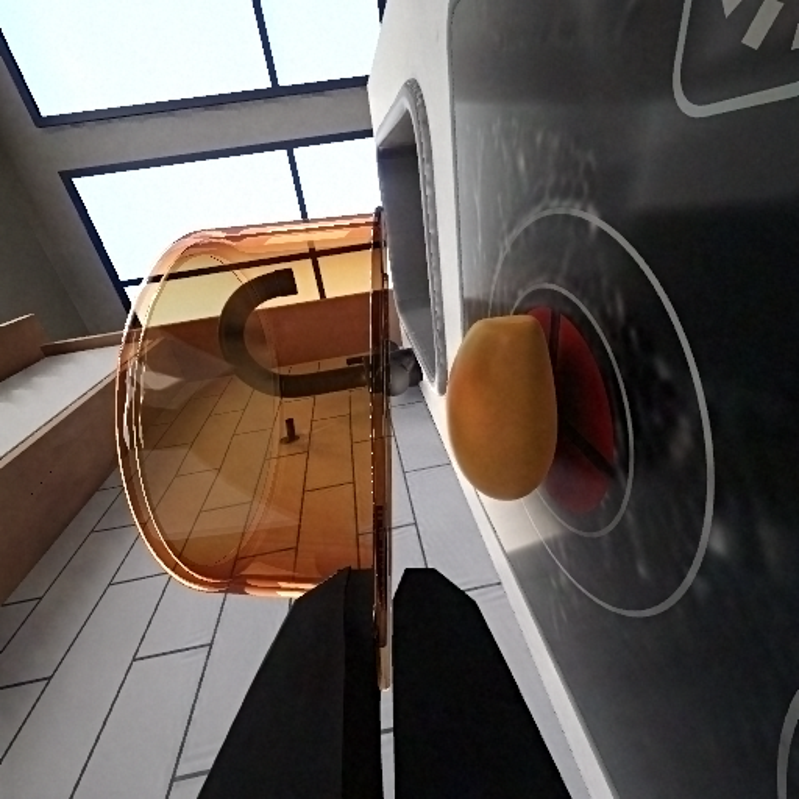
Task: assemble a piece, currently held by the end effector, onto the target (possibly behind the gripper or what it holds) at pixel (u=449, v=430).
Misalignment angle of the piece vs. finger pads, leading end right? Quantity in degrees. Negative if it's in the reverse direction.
90

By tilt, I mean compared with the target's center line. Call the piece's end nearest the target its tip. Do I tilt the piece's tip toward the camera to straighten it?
No.

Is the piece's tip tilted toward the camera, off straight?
Yes.

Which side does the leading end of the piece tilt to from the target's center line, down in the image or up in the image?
down

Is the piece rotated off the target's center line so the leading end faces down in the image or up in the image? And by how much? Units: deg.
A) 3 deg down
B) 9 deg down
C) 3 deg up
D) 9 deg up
B

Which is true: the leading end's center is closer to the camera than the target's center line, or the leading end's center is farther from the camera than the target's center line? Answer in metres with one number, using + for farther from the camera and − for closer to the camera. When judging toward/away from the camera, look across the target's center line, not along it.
-0.0022

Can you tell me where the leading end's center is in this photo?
x=389, y=406

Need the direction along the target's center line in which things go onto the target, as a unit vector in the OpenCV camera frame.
[0.98, -0.18, 0.06]

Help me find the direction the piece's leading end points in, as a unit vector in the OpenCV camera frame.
[1.00, -0.02, 0.01]

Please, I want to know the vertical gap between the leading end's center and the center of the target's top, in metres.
0.0135

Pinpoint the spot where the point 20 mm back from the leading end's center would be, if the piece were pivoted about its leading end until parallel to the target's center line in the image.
x=305, y=421

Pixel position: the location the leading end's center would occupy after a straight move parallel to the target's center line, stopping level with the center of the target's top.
x=444, y=396

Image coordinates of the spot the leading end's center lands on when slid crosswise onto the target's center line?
x=395, y=440
